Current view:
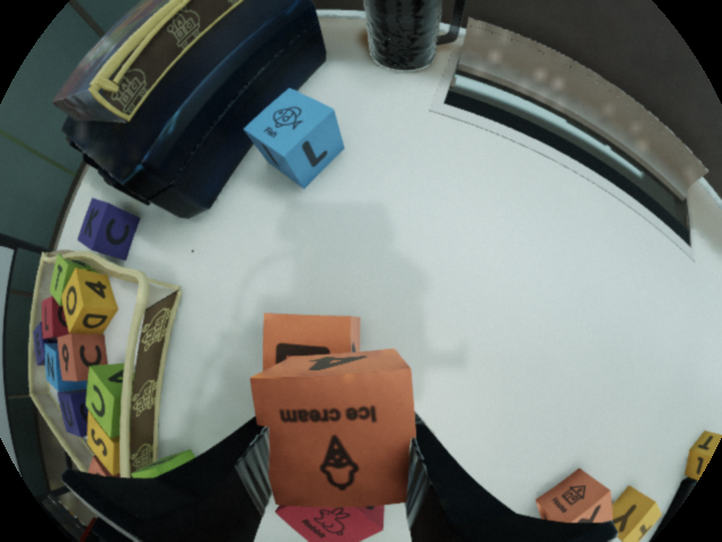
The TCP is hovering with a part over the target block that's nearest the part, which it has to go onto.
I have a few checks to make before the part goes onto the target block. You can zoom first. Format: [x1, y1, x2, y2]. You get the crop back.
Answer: [160, 182, 520, 542]
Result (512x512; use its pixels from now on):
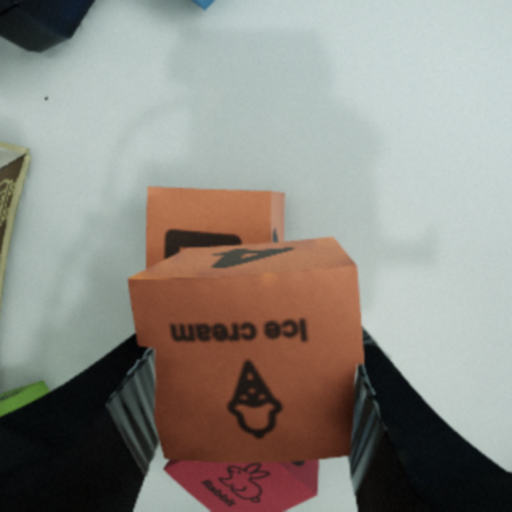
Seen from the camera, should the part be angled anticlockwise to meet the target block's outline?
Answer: No
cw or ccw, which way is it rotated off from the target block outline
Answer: ccw
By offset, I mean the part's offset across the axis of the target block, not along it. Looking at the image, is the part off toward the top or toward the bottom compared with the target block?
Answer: It's off toward the bottom of the image.
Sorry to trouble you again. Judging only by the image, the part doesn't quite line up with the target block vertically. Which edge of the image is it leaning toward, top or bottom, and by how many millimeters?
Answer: Bottom, 18.2 mm
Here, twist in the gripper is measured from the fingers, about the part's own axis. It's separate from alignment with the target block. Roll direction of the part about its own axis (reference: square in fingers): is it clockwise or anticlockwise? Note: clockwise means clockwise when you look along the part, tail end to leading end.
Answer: Anticlockwise
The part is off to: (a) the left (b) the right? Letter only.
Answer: b
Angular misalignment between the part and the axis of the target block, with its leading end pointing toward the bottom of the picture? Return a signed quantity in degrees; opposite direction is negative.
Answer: -1
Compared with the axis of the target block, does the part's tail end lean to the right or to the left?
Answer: Right
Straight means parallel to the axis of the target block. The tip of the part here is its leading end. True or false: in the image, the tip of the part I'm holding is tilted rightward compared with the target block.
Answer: False
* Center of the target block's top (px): (204, 253)
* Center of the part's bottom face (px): (266, 314)
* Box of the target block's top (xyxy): [146, 185, 271, 321]
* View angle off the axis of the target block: 19°
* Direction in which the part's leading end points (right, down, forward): [0.02, 0.16, 0.99]
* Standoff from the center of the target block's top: 12.6 mm
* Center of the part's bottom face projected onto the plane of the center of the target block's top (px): (271, 304)
